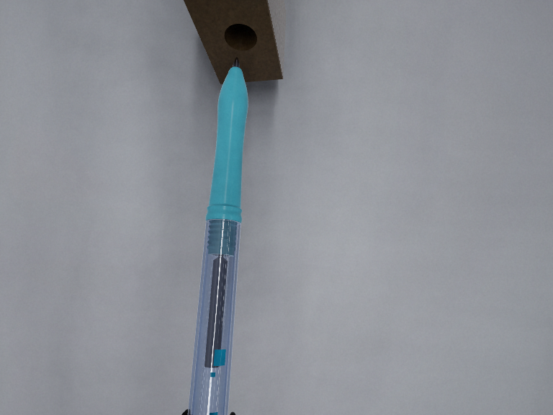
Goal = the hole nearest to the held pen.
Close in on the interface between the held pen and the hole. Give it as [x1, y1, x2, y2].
[110, 0, 300, 190]
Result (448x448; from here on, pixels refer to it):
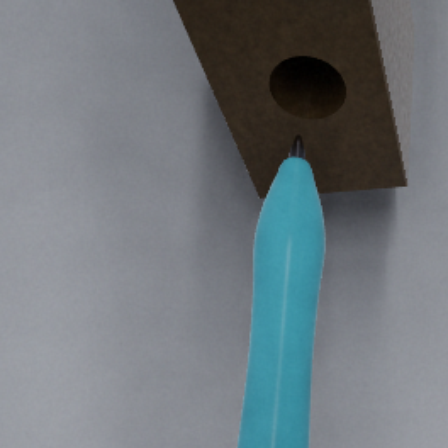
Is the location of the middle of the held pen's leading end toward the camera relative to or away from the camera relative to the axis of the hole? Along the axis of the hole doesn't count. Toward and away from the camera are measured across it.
Toward
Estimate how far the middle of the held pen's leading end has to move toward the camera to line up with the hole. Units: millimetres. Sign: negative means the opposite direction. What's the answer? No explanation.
-2.1
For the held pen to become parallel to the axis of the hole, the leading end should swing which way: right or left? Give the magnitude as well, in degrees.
Right, 1°
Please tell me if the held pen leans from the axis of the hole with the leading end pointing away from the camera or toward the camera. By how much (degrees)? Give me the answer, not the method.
Toward, 9°
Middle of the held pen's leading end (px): (298, 134)
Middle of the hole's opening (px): (307, 89)
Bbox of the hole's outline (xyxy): [269, 56, 346, 119]
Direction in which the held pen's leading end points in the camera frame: [0.05, -0.97, 0.23]
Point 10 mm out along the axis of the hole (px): (302, 141)
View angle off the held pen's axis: 54°
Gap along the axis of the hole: 10.8 mm
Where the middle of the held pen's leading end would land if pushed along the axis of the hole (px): (305, 76)
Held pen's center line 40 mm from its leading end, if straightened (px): (271, 388)
